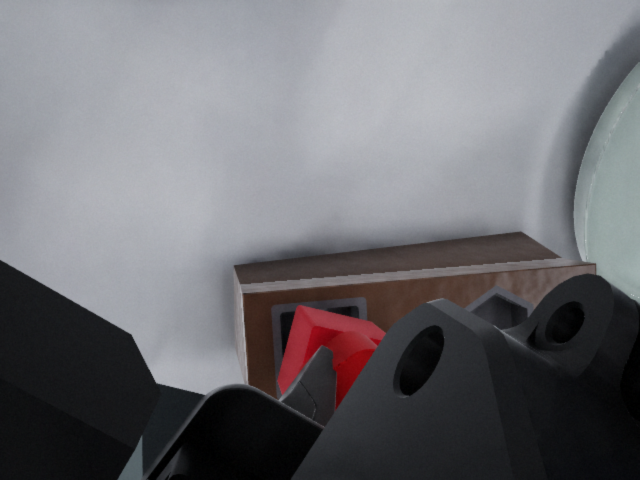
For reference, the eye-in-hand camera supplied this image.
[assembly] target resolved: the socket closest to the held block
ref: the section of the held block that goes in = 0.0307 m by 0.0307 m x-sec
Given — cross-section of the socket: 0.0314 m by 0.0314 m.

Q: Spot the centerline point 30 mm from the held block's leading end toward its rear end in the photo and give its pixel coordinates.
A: [342, 376]
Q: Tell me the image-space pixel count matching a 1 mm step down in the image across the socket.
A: 2.5
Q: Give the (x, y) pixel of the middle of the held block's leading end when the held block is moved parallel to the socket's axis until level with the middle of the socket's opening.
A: [321, 346]
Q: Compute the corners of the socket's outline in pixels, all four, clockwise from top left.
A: [279, 312], [358, 305], [362, 382], [284, 391]
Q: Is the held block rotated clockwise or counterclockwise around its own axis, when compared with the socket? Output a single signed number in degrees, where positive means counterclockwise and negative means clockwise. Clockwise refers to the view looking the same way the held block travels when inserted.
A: -18
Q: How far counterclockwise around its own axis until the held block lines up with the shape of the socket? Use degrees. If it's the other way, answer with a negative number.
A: +18
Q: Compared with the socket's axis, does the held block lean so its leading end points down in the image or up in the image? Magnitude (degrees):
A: 0 degrees
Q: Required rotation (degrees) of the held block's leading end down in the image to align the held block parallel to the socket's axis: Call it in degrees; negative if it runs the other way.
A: 0
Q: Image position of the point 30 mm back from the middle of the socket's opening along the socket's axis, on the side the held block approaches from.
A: [337, 370]
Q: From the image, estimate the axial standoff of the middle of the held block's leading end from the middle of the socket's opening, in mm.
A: 8 mm
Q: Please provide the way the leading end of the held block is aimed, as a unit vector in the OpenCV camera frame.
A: [-0.18, -0.07, 0.98]
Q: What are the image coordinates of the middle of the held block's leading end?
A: [325, 352]
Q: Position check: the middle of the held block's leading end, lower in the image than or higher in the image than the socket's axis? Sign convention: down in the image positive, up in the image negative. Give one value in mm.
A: -1
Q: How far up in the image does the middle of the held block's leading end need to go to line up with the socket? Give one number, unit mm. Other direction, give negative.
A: -1
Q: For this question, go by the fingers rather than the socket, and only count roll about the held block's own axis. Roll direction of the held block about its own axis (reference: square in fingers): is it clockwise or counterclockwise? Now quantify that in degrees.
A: Counterclockwise, 18 degrees
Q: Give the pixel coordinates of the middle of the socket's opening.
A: [321, 348]
